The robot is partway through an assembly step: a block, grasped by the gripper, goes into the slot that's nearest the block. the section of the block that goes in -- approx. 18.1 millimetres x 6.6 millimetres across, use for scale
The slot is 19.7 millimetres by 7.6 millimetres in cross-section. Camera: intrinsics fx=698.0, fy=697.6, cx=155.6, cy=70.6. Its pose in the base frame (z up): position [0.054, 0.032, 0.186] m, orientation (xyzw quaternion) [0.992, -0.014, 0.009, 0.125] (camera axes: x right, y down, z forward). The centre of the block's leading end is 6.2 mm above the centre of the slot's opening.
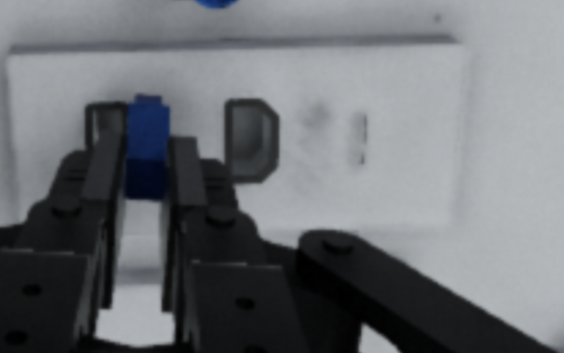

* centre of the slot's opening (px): (108, 146)
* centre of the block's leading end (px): (146, 127)
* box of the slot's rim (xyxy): [92, 109, 124, 182]
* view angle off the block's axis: 24.0°
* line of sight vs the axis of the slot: 20.6°
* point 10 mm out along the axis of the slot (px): (107, 161)
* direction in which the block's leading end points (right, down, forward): [-0.01, -0.33, 0.94]
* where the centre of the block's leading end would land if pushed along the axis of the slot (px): (145, 120)
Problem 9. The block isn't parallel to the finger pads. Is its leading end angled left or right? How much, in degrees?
left, 1.3°
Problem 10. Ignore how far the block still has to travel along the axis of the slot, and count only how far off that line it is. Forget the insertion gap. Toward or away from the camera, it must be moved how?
Away from the camera
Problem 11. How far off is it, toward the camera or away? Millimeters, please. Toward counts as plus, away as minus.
+7.7 mm
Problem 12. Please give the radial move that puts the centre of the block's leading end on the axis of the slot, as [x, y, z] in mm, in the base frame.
[-9.8, -6.9, 0.0]
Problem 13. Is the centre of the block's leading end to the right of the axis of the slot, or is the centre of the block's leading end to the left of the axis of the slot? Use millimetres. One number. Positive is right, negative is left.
+9.2
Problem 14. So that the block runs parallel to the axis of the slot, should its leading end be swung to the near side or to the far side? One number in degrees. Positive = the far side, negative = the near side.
+5.1
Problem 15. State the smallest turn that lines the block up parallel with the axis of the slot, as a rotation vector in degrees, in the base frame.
[-5, 1, 0]
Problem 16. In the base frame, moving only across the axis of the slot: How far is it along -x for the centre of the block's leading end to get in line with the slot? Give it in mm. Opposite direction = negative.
+9.8
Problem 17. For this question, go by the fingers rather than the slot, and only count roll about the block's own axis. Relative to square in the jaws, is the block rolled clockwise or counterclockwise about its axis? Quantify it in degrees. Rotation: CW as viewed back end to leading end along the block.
clockwise, 0.6°
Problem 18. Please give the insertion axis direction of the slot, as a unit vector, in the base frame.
[0.00, 0.00, -1.00]
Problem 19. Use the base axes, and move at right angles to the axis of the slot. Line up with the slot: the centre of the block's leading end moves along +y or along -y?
-y
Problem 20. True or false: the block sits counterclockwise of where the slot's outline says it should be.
False.
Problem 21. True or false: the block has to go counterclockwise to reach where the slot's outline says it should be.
True.
